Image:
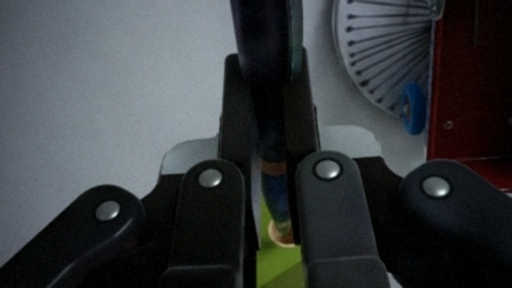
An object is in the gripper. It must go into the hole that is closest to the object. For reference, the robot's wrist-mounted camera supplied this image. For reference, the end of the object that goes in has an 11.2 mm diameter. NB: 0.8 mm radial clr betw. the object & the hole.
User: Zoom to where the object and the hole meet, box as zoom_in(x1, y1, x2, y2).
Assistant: zoom_in(240, 138, 390, 288)
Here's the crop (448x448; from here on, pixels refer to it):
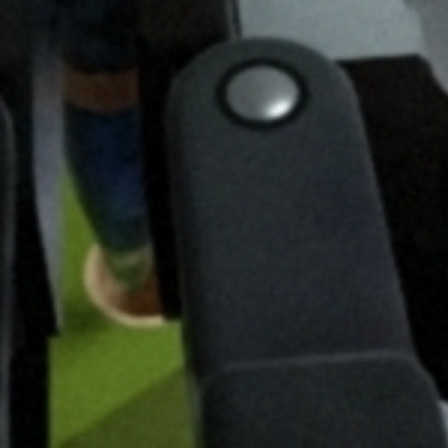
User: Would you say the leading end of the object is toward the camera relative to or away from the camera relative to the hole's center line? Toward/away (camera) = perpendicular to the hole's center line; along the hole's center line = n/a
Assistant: toward
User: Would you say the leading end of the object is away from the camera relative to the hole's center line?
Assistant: no
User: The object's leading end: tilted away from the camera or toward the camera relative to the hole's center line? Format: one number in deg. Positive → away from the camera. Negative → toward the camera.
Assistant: 0.9
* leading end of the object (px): [131, 285]
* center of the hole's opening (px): [145, 271]
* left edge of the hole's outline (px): [94, 276]
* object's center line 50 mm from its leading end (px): [105, 34]
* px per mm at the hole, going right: 8.0
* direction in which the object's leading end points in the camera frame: [0.09, 0.60, 0.79]
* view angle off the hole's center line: 29.1°
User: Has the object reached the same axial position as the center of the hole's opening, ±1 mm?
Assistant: no
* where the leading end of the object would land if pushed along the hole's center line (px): [134, 315]
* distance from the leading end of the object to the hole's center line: 6 mm
